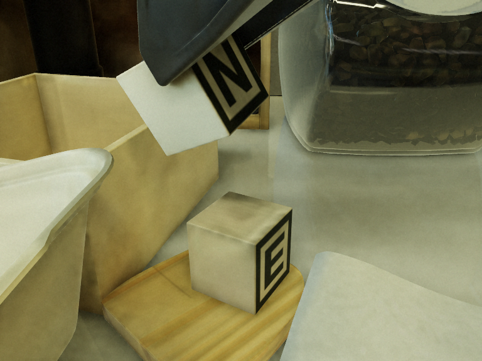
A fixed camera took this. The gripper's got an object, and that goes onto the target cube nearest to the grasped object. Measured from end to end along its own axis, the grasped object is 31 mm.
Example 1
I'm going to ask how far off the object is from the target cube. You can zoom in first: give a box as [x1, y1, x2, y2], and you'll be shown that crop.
[90, 0, 370, 280]
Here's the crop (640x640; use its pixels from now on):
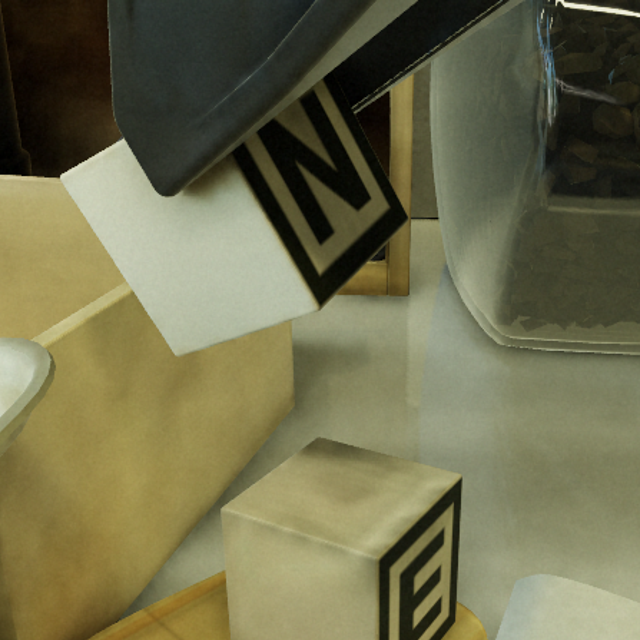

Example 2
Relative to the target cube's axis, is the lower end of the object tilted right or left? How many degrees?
28 deg right

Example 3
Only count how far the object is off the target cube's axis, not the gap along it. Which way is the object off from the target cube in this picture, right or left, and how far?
Left, 7 mm

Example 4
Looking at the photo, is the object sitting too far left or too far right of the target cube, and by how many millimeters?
Too far left, 7 mm

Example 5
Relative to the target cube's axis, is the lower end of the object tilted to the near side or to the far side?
Near side

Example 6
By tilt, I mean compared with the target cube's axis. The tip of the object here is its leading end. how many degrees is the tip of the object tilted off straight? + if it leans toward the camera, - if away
+4°

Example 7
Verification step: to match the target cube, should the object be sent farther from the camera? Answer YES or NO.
NO

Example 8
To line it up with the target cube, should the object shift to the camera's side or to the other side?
the camera's side

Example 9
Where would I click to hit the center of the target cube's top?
(344, 489)

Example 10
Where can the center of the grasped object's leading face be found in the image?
(294, 289)

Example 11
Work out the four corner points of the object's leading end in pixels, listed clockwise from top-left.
(176, 359), (273, 271), (411, 220), (321, 312)

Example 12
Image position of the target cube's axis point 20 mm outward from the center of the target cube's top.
(344, 377)

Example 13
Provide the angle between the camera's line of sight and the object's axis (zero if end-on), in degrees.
78

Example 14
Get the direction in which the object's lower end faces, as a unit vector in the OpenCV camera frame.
[0.47, 0.81, 0.34]

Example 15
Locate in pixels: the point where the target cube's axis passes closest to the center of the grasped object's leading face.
(343, 295)

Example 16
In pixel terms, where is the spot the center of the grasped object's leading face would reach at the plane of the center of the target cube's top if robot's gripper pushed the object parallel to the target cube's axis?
(300, 480)

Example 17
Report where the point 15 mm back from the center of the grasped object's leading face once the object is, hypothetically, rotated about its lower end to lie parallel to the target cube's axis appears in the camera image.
(291, 189)
